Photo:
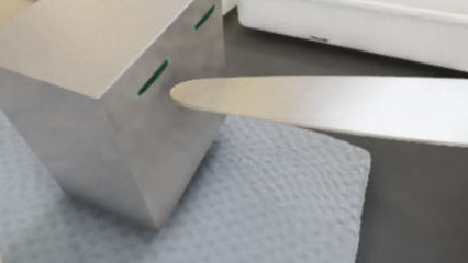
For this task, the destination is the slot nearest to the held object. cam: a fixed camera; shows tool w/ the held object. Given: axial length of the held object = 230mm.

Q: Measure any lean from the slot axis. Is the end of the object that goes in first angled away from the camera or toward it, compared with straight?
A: away

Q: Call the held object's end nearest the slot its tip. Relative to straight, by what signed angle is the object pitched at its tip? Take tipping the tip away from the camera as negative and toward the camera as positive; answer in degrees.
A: -3°

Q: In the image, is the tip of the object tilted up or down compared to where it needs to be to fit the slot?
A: down

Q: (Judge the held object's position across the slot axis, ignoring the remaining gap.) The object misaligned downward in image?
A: Yes

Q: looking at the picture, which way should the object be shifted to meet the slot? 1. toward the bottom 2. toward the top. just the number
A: 2

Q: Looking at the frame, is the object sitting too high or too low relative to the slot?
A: Too low

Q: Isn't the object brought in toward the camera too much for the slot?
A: No

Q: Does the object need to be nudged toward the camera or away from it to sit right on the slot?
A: Toward it

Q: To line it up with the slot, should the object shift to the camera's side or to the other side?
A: the camera's side
